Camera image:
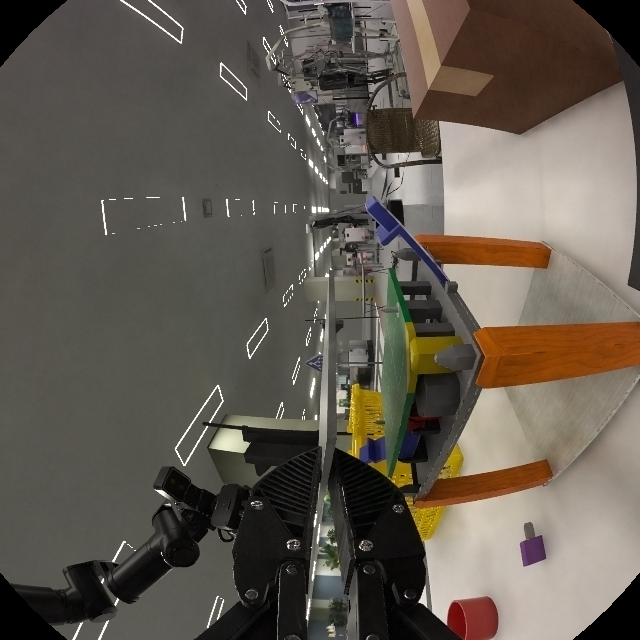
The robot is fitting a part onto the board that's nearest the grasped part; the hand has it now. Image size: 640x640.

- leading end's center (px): x=327, y=404
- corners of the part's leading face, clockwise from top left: x=334, y=269, x=336, y=438, x=320, y=514, x=324, y=392
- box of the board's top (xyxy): [380, 268, 409, 472]
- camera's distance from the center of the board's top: 20.8 cm
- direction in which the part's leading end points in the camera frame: [1.00, 0.05, 0.00]
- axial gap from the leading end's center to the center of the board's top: 46 mm
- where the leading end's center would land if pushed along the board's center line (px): x=392, y=403
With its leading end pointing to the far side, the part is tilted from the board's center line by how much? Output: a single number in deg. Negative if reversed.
7.5
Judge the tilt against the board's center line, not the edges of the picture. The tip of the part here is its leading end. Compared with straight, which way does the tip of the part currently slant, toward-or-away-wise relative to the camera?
Away from the camera
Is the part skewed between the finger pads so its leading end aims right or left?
right
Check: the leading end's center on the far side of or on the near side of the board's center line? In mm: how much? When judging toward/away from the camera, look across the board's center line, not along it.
Unclear from this view: probably between 23 mm to the near side and 2 mm to the near side. I'd look again from closer, or from another side.
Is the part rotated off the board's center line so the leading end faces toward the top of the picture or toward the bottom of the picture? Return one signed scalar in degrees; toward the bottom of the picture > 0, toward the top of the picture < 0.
2.0
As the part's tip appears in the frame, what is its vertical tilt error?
Tip tilted down
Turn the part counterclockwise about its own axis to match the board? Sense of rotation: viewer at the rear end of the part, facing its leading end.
yes
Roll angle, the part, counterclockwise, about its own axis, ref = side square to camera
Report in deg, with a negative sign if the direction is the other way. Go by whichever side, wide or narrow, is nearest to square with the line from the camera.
34.2
